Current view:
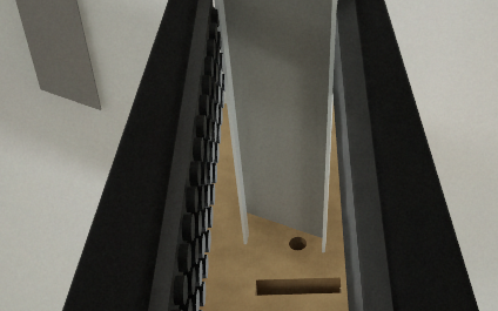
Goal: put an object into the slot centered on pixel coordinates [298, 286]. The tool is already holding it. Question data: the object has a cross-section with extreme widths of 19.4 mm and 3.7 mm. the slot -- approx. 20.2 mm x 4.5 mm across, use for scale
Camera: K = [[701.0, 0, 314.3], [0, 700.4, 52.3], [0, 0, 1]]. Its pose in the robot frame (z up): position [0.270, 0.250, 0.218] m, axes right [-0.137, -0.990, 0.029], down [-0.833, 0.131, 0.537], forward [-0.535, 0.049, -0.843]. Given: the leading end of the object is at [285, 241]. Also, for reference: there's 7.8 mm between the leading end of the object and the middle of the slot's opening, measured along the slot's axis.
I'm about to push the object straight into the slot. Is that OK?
Not yet. Swing the object's back end 14 degrees away from the camera, pivoting on its leading end. Twist it 8 degrees counterclockwise, as seen from its back end. Shift the object 3 mm right and 7 mm towards the camera. Then slide it straight in.
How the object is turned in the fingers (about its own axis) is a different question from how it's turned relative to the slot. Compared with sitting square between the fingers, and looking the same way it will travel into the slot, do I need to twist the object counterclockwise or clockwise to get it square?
counterclockwise
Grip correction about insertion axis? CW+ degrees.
-8°
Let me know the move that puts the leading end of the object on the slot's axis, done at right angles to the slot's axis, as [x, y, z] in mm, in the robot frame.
[-0.4, -2.9, 7.0]
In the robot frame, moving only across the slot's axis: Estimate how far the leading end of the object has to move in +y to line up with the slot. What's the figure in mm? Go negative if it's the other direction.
-3
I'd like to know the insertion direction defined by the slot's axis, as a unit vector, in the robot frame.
[-0.99, 0.13, 0.00]
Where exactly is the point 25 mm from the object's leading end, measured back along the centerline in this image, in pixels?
[283, 183]
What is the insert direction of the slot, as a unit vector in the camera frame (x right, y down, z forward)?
[0.01, 0.84, 0.54]
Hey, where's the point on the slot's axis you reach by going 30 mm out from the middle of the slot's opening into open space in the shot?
[295, 193]
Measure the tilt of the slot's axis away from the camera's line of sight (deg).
39
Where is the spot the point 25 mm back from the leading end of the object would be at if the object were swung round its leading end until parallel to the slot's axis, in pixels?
[281, 162]
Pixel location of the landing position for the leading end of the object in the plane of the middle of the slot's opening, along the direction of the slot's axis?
[286, 263]
